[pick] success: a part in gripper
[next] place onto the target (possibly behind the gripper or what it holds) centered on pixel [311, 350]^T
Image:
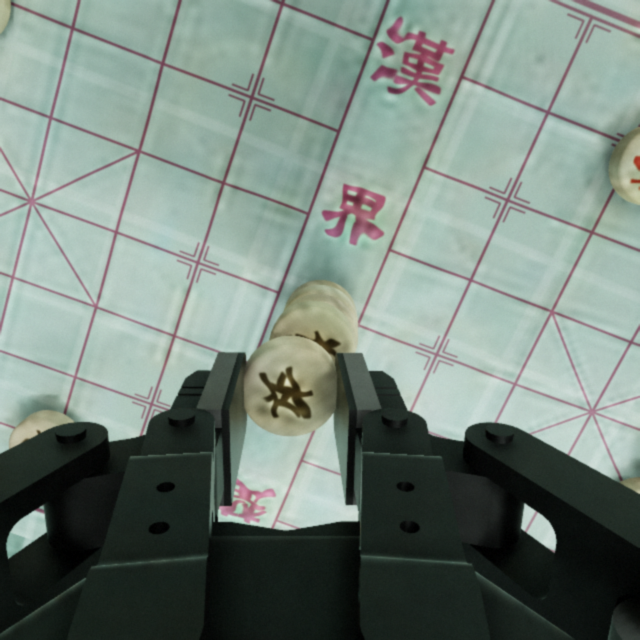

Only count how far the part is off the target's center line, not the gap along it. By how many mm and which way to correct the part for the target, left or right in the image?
3.7 mm right
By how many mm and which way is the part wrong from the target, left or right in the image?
3.7 mm left
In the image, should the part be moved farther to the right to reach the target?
Yes
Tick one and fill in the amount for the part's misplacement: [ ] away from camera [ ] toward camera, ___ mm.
Away from camera, 4.2 mm
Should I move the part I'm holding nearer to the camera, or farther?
I should move it nearer.
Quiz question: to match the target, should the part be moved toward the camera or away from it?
Toward it
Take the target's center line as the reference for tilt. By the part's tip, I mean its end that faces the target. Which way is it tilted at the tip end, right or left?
left
